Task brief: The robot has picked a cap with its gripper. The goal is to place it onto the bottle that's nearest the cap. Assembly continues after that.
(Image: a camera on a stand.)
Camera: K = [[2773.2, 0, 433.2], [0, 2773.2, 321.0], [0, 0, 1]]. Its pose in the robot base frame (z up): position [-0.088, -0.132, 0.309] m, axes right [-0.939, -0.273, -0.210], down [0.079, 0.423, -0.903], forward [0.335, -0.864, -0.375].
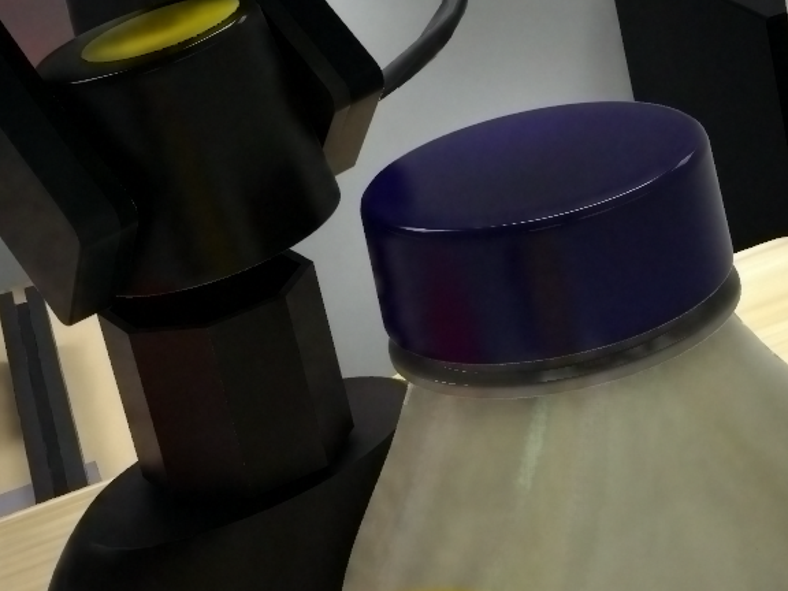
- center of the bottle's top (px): (205, 286)
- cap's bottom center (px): (215, 237)
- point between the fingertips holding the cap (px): (230, 206)
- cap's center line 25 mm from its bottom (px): (144, 45)
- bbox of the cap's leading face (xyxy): [88, 179, 341, 298]
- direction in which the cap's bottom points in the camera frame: [0.30, 0.88, 0.36]
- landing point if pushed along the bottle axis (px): (224, 272)
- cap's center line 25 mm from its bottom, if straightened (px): (163, 40)

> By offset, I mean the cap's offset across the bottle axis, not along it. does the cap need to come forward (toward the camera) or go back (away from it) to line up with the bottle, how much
forward, 3.1 mm

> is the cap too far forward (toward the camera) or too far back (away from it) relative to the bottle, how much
too far back, 3.1 mm

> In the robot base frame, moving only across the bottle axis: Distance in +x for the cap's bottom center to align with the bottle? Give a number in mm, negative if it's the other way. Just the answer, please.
1.1

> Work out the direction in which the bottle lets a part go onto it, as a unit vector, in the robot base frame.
[0.00, 0.00, -1.00]

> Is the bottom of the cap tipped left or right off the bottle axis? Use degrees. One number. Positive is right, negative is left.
5

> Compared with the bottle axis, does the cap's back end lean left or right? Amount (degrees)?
left, 5 degrees

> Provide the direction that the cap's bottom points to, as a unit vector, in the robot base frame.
[-0.09, -0.02, -1.00]

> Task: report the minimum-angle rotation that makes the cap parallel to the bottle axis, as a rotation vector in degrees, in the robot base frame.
[1, -5, 0]

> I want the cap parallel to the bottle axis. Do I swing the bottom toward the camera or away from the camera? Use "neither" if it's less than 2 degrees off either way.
neither

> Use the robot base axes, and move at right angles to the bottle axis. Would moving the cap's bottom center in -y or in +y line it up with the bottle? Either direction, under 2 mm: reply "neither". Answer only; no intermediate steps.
+y
